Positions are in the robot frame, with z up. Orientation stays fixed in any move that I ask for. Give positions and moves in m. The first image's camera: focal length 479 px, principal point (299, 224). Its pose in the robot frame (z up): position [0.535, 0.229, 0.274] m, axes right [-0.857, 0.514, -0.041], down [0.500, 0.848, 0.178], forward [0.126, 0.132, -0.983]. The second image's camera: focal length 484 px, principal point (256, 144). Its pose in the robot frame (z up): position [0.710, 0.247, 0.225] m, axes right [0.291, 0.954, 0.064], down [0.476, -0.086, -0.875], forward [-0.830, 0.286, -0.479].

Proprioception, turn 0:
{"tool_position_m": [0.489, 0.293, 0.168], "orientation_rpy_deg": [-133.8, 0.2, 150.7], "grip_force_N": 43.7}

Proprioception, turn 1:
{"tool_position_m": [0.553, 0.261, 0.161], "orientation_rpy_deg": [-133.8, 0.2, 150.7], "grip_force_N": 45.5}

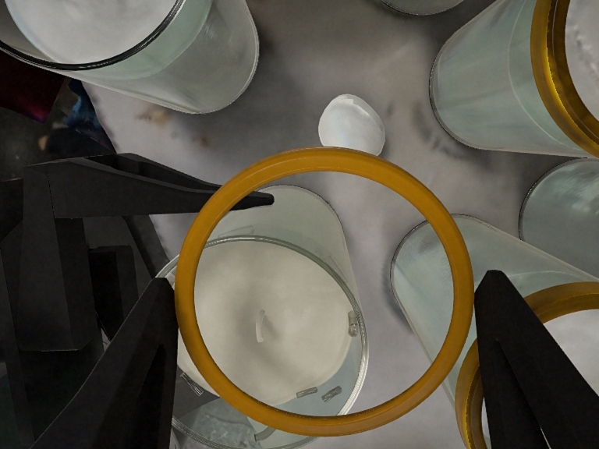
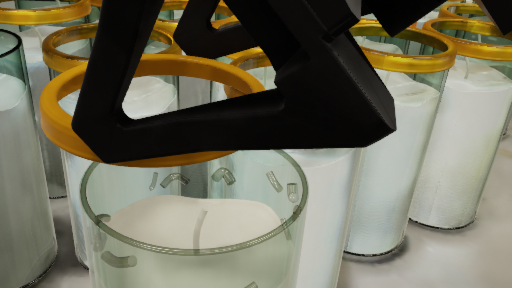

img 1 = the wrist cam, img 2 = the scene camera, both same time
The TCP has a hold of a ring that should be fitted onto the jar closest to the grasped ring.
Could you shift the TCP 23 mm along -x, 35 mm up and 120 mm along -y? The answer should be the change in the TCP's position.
[-0.023, -0.120, 0.035]
